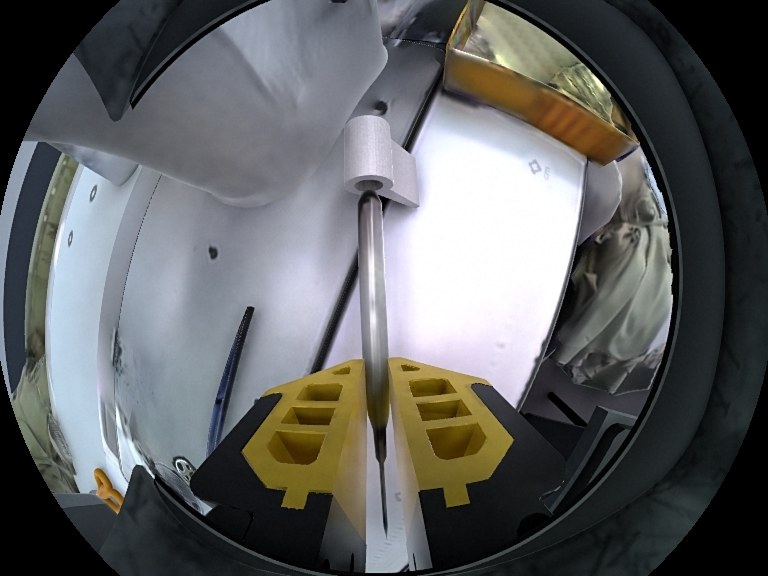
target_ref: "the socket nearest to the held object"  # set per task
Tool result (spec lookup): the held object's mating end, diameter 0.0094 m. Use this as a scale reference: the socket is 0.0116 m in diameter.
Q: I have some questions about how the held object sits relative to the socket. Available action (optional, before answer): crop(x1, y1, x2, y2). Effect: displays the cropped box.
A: crop(280, 170, 410, 300)
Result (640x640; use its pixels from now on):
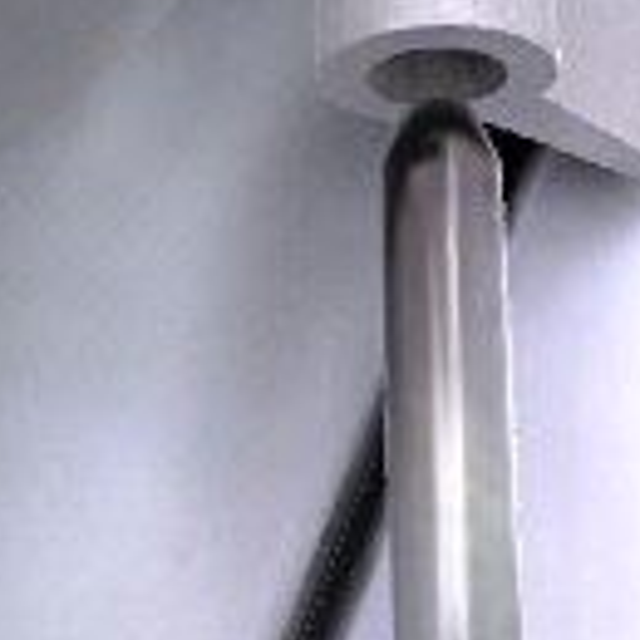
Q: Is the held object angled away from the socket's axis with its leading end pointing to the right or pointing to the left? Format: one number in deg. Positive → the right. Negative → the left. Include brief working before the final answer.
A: Leading end at [438, 113]
30 mm back along its center line: [451, 478]
If it were straight, that would be at [452, 483]
The difference has a component of 0.8 px to the left
At about 13.37 px/mm, that's 0.8 / 13.37 = 0.1 mm
Its tail end leans asin(0.1 / 30) = 0° that way
=> 0
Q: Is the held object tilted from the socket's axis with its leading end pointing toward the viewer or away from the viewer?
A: away
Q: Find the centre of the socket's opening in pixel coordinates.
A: [437, 78]
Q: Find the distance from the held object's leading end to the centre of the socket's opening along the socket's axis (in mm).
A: 3.2
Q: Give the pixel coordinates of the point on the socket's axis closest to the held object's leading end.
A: [438, 114]
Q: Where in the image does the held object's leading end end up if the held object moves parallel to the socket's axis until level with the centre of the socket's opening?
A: [437, 77]
